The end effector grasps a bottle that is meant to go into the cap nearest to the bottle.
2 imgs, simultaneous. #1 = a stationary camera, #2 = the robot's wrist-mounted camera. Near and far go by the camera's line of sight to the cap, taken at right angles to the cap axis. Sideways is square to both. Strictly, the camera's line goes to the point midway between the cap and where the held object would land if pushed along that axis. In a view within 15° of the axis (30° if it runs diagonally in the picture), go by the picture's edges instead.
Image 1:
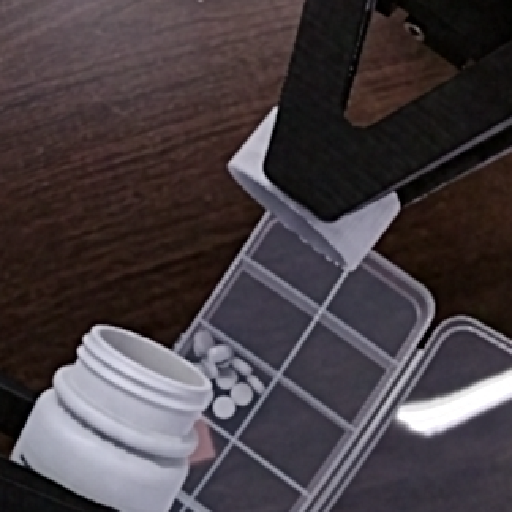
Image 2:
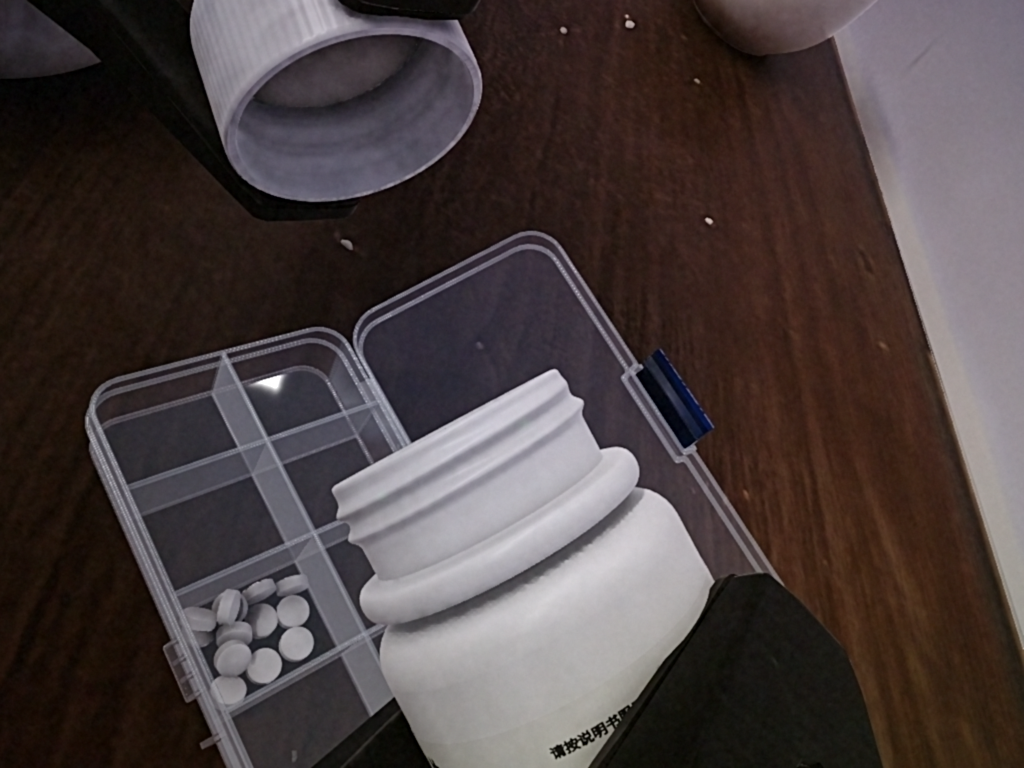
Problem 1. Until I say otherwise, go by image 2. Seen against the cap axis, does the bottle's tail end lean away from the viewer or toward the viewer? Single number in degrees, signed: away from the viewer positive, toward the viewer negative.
13
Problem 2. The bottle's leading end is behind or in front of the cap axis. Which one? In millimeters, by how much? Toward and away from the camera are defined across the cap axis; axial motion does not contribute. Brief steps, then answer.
Image 2: leading end at (446, 426), cap at (360, 126)
Image 1: leading end at (153, 356), cap at (289, 218)
Let g be the gap along the axis, d the offset away from image 2's camera, and s the offset to the right in image 2
s ≈ -2.8 mm
In image 2 it looks 28.8 mm out along the axis: 0.83 g + 0.56 d + 0.01 s = 28.8
In image 1 it looks -3.2 mm across the axis (right is positive): 0.62 d + 0.78 s = -3.2
Solving: g = 35.8 mm, d = -1.6 mm
=> in front, 1.6 mm
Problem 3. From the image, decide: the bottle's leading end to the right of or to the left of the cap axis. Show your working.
Leading end at (446, 426), cap at (360, 126)
Gap along the axis ≈ 36.0 mm
Pushed straight in, it lands at (333, 126)
Its miss has a component of 24.8 px to the left
Scale that way ≈ 9.03 px/mm
Offset = 24.8 / 9.03 = 2.7 mm
=> left
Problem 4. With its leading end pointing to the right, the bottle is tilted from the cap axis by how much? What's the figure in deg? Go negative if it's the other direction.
-7
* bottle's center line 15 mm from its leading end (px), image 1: (118, 424)
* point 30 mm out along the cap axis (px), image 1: (186, 343)
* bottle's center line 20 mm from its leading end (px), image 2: (541, 603)
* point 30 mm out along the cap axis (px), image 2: (453, 366)
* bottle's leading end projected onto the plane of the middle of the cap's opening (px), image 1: (276, 207)
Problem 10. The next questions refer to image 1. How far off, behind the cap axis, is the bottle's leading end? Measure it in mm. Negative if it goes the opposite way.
0.5
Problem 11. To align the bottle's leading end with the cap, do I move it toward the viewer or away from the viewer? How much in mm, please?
toward, 0.5 mm
